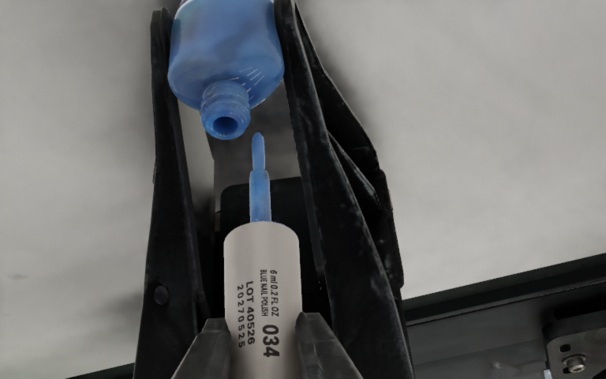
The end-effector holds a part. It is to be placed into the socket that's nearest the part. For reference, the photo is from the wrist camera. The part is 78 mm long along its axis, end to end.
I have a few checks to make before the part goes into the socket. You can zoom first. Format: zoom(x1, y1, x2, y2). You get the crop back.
zoom(200, 110, 330, 240)
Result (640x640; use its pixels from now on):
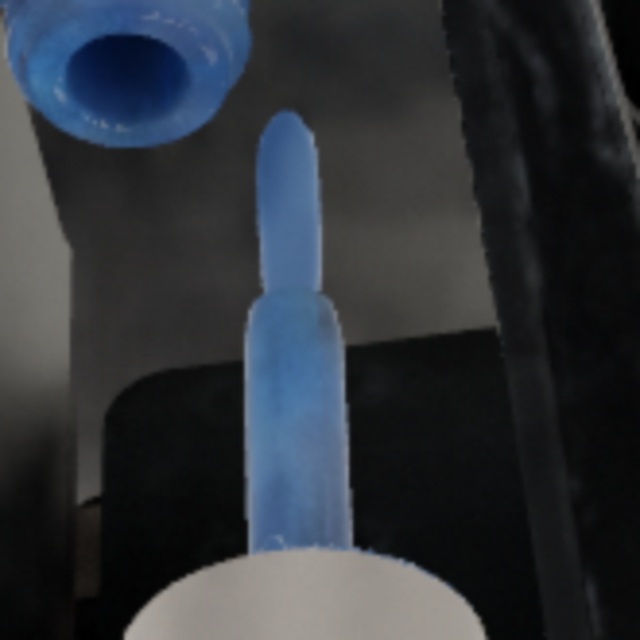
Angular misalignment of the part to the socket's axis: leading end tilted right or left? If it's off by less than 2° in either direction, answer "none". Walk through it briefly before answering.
Leading end at (286, 120)
30 mm back along its center line: (301, 582)
If it were straight, that would be at (307, 590)
The difference has a component of 6.5 px left
At about 21.68 px/mm, that's 6.5 / 21.68 = 0.3 mm
Its rear end leans asin(0.3 / 30) = 1° that way, so its leading end points right
Answer: none
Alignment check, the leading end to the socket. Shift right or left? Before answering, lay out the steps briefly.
Leading end at (286, 120), socket at (127, 79)
Gap along the axis ≈ 1.7 mm
Pushed straight in, it lands at (284, 97)
Its miss has a component of 157.1 px right
Scale that way ≈ 19.31 px/mm
Offset = 157.1 / 19.31 = 8.1 mm
Answer: left
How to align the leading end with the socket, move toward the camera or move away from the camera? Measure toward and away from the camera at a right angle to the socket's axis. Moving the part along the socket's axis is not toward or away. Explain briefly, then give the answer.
Leading end at (286, 120), socket at (127, 79)
Gap along the axis ≈ 1.7 mm
Pushed straight in, it lands at (284, 97)
Its miss has a component of 20.2 px away from the camera
Scale that way ≈ 13.46 px/mm
Offset = 20.2 / 13.46 = 1.5 mm
Answer: toward
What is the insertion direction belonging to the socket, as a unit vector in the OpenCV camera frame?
[-0.08, -0.78, 0.62]
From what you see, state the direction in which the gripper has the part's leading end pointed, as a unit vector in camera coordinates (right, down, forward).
[-0.07, -0.76, 0.64]
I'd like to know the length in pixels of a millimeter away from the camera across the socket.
13.6
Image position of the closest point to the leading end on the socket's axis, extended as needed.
(127, 102)
